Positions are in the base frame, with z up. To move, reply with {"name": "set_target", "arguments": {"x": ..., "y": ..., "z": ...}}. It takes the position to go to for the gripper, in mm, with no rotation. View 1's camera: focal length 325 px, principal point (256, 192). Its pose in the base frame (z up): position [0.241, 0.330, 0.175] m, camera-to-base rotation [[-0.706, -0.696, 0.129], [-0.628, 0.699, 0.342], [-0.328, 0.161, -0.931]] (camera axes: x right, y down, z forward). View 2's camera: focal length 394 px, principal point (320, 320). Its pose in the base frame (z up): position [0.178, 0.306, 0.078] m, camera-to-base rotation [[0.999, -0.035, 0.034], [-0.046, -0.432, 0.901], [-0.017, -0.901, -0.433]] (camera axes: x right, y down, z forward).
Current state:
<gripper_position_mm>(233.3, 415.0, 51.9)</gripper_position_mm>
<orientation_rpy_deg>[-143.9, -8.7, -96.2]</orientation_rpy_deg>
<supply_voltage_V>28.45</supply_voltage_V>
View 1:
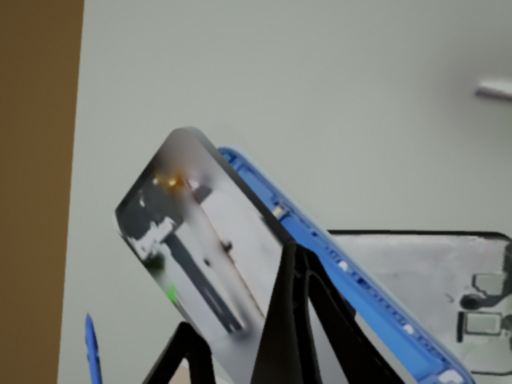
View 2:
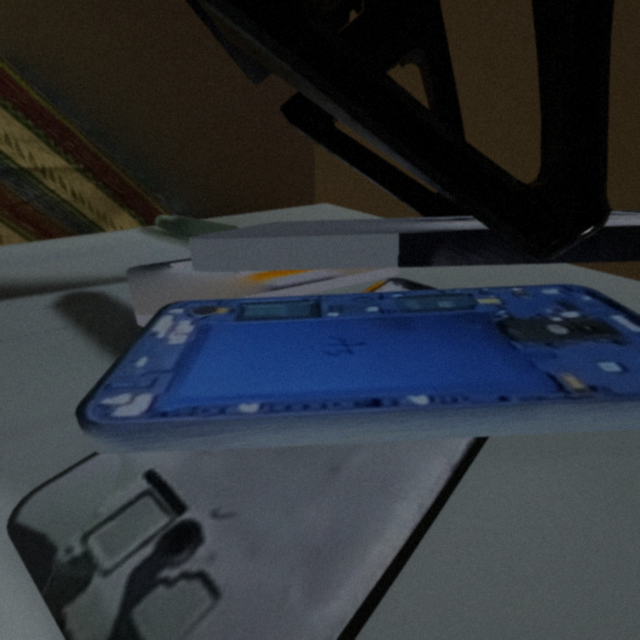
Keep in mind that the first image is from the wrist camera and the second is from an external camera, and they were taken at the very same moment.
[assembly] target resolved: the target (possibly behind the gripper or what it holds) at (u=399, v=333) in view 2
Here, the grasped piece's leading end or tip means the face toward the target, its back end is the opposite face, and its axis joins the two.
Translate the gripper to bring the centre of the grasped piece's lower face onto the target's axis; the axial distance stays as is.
{"name": "set_target", "arguments": {"x": 212.9, "y": 418.0, "z": 51.9}}
